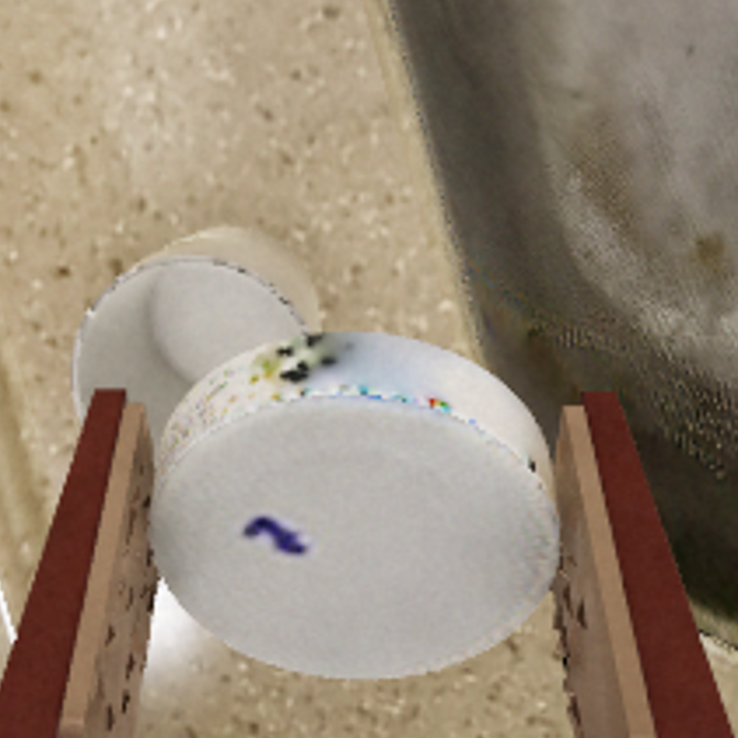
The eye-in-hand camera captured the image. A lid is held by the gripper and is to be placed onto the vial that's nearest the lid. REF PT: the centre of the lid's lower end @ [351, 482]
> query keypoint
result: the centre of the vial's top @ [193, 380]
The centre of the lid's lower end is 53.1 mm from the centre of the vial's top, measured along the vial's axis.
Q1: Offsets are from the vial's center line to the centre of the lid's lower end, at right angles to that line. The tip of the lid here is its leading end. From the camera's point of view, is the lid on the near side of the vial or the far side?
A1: The near side.

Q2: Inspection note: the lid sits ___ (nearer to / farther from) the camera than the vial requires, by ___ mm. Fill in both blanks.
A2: Nearer to, 10.3 mm

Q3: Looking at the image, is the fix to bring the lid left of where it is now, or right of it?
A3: The fix is to bring it left.

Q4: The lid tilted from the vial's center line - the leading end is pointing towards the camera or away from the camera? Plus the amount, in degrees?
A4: 24° towards

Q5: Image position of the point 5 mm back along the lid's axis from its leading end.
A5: [351, 516]

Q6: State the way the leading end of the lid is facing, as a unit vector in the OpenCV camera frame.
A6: [0.09, -0.54, 0.84]

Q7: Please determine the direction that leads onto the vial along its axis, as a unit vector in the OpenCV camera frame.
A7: [0.13, -0.12, 0.98]

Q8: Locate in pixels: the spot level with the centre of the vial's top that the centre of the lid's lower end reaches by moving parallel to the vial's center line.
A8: [357, 363]
